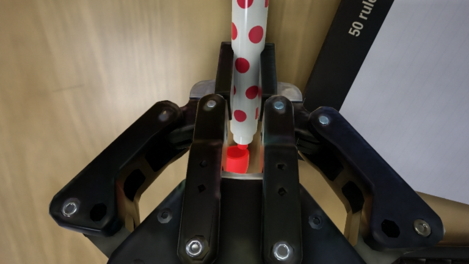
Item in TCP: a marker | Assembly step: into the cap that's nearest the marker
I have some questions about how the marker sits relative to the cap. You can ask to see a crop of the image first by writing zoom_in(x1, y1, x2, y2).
zoom_in(210, 70, 310, 170)
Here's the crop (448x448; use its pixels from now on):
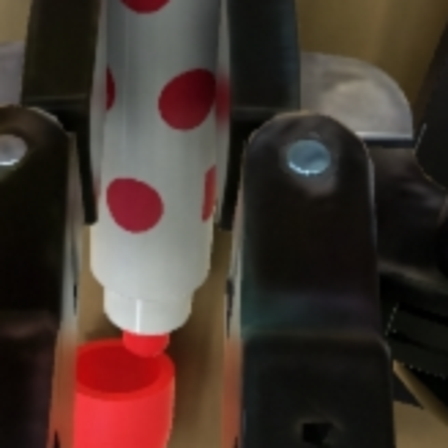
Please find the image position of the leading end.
(145,346)
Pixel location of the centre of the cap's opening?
(116,368)
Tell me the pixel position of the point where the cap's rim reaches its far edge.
(117,345)
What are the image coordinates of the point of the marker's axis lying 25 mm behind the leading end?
(152,207)
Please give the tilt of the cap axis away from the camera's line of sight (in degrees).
58.1
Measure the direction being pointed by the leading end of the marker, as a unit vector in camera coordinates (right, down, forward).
[-0.02, 0.80, 0.61]
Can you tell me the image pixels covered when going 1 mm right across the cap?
6.7
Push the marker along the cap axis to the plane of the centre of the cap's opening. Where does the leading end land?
(145,361)
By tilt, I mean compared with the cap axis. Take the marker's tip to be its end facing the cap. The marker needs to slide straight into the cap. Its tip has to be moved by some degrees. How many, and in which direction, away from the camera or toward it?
9.8 degrees, toward the camera.
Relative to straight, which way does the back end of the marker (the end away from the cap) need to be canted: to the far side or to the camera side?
Far side
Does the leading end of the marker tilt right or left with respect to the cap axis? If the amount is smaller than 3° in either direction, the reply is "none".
none
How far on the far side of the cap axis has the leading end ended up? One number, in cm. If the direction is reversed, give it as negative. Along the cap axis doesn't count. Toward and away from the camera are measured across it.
0.2
